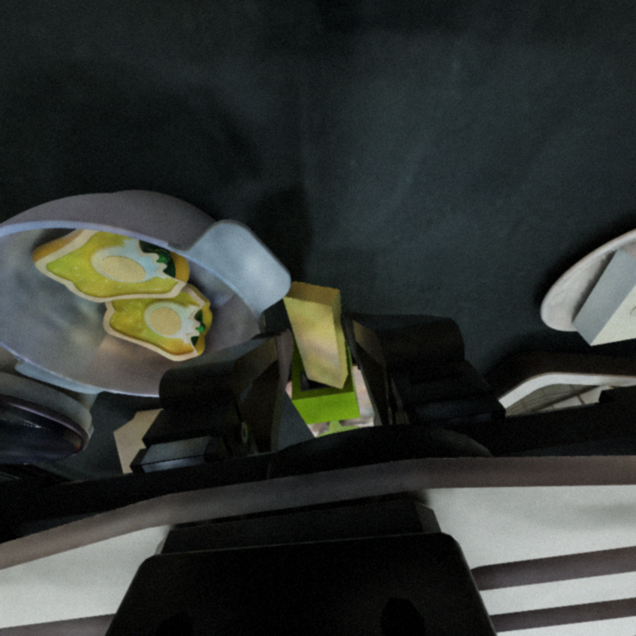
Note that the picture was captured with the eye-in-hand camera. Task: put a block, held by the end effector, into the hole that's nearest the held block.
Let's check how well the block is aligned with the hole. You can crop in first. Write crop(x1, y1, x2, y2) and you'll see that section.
crop(260, 280, 400, 420)
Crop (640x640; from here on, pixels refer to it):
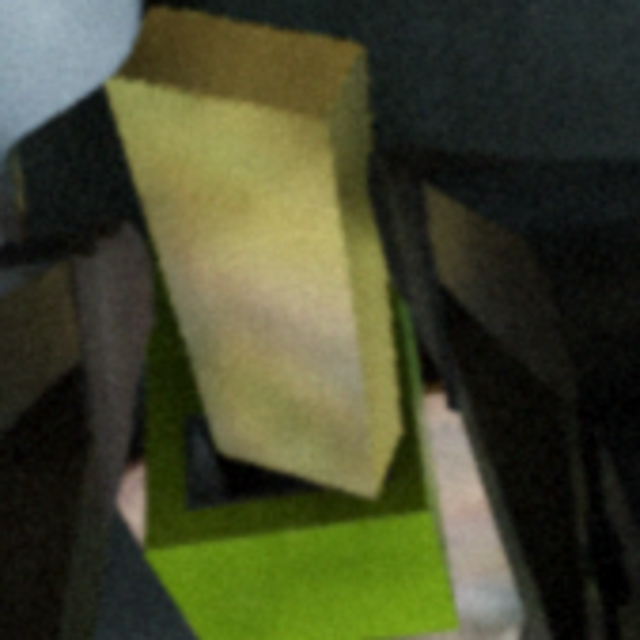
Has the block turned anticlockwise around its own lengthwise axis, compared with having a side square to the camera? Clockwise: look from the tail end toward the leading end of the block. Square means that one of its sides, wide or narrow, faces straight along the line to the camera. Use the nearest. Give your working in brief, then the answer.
Across its leading end, its midline runs from (232, 421) to (390, 468)
Square to the camera, that would run from (226, 461) to (393, 427)
So it's rolled about 31° clockwise
So: No
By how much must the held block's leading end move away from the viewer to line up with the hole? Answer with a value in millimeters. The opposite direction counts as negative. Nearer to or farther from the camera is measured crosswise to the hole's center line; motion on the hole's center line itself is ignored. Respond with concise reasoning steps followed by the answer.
Leading end at (309, 444), hole at (285, 447)
Gap along the axis ≈ 3.4 mm
Pushed straight in, it lands at (313, 455)
Its miss has a component of 18.0 px toward the viewer
Scale that way ≈ 6.07 px/mm
Offset = 18.0 / 6.07 = 3.0 mm
So: 3.0
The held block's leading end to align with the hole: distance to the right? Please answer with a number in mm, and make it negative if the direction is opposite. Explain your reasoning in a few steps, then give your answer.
Leading end at (309, 444), hole at (285, 447)
Gap along the axis ≈ 3.4 mm
Pushed straight in, it lands at (313, 455)
Its miss has a component of 24.0 px to the right
Scale that way ≈ 6.86 px/mm
Offset = 24.0 / 6.86 = 3.5 mm
So: -3.5
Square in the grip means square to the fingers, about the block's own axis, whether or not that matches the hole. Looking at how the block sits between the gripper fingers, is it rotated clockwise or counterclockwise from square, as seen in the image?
Clockwise
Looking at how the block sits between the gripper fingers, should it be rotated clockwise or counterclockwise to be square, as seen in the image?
Counterclockwise
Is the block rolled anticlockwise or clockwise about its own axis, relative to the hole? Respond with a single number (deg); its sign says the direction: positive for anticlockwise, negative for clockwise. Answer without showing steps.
-25
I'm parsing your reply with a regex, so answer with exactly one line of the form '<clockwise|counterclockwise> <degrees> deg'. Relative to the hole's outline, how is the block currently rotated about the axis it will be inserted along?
clockwise 25 deg
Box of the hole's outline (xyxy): [194, 392, 381, 504]
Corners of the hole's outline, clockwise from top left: (194, 419), (371, 392), (381, 477), (196, 504)
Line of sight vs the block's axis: 30°
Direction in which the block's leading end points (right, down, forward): [0.13, 0.66, 0.74]
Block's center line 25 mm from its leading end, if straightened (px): (275, 351)
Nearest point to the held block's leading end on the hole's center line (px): (280, 436)
